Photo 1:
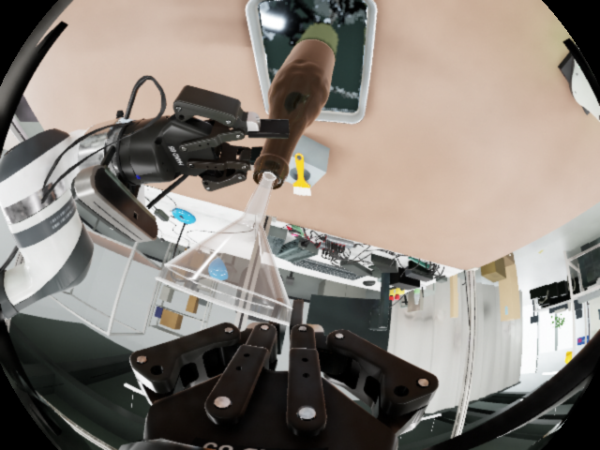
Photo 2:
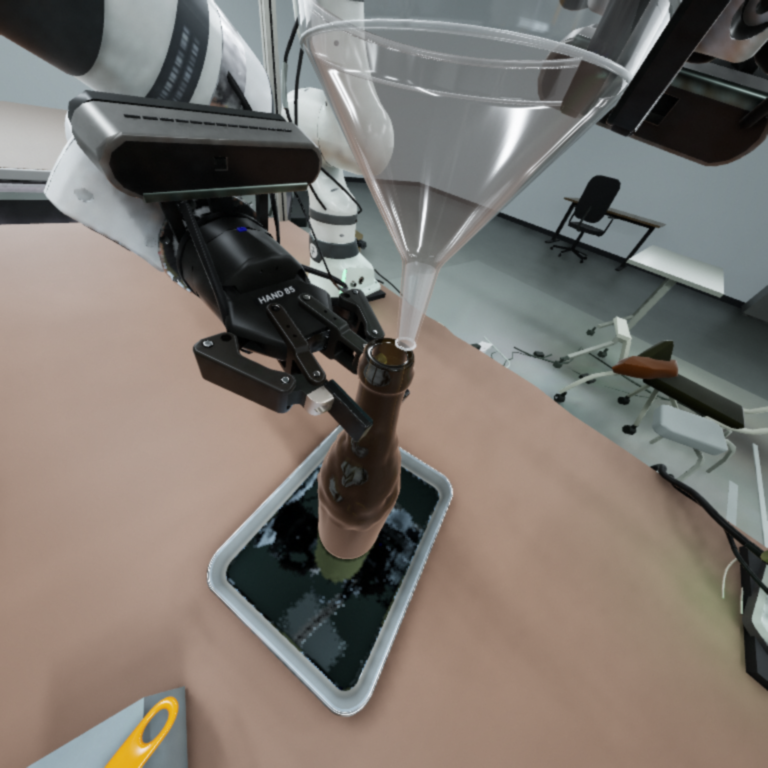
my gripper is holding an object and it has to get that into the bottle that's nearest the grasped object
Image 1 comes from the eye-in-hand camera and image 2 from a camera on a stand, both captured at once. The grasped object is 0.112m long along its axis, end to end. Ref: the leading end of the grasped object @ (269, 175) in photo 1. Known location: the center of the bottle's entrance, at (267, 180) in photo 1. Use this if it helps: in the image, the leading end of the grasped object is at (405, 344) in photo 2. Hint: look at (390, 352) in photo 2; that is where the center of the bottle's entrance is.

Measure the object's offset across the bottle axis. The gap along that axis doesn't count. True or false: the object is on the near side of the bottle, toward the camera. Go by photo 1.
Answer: True
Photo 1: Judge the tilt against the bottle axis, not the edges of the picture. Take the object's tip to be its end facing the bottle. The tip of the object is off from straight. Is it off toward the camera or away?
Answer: toward
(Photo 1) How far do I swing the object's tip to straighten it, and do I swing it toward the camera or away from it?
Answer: 2°, away from the camera
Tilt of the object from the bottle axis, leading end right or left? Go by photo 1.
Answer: right
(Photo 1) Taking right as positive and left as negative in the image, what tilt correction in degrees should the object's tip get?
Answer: -3°
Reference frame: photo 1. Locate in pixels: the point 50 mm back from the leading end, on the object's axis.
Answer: (249, 226)
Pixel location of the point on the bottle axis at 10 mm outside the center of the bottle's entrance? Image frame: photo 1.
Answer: (264, 189)
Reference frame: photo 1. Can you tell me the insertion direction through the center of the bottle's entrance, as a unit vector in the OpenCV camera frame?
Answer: [0.18, -0.88, 0.45]
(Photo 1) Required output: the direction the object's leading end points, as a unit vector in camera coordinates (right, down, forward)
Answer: [0.24, -0.87, 0.43]
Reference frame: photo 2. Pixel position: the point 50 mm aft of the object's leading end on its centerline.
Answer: (423, 250)
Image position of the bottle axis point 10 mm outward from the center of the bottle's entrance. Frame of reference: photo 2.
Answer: (393, 338)
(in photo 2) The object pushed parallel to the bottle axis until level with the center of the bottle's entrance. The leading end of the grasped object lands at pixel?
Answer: (404, 348)
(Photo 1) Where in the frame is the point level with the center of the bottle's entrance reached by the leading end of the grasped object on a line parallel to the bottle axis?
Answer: (270, 173)
